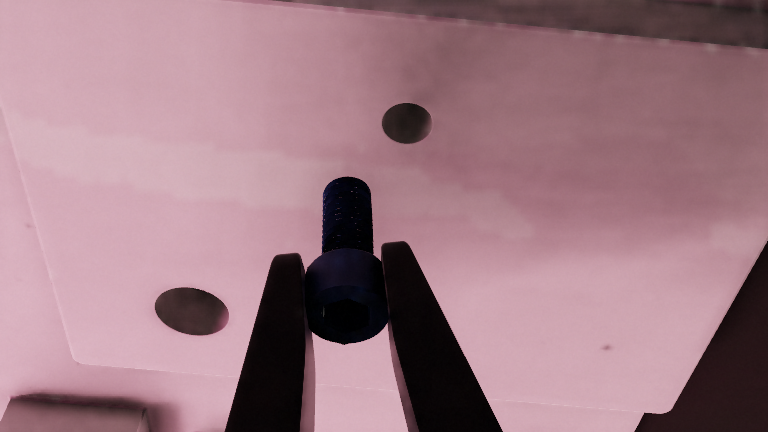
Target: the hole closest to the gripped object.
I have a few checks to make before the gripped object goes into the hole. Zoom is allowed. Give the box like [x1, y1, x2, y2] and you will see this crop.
[160, 50, 480, 370]
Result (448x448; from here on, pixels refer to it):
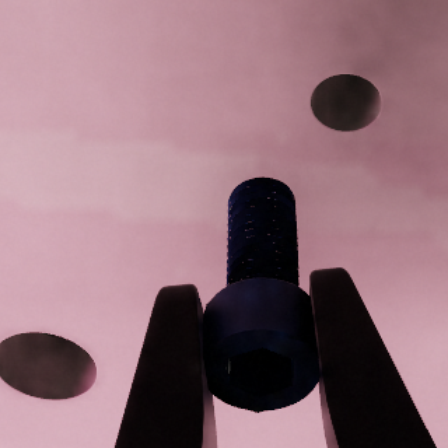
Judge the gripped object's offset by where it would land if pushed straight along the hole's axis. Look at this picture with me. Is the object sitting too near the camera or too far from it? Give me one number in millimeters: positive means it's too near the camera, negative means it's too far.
-4.6 mm
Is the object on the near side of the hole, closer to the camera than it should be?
No
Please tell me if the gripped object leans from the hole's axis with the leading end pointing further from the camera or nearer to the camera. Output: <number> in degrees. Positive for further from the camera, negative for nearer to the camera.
3
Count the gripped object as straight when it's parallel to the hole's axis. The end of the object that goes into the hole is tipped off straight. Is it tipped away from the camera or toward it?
away
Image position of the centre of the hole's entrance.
[346, 103]
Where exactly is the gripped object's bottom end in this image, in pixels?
[261, 200]
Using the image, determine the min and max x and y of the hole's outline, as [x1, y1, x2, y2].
[311, 75, 380, 130]
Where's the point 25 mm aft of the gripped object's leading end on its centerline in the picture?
[262, 347]
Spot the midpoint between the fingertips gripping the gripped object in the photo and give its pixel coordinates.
[244, 290]
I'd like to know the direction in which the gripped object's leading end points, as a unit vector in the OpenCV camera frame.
[-0.04, -0.65, 0.76]
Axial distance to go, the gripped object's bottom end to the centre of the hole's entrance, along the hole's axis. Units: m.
0.0149 m
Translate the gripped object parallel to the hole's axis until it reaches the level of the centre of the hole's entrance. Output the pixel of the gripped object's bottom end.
[270, 125]
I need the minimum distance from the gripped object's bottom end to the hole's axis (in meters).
0.0107 m
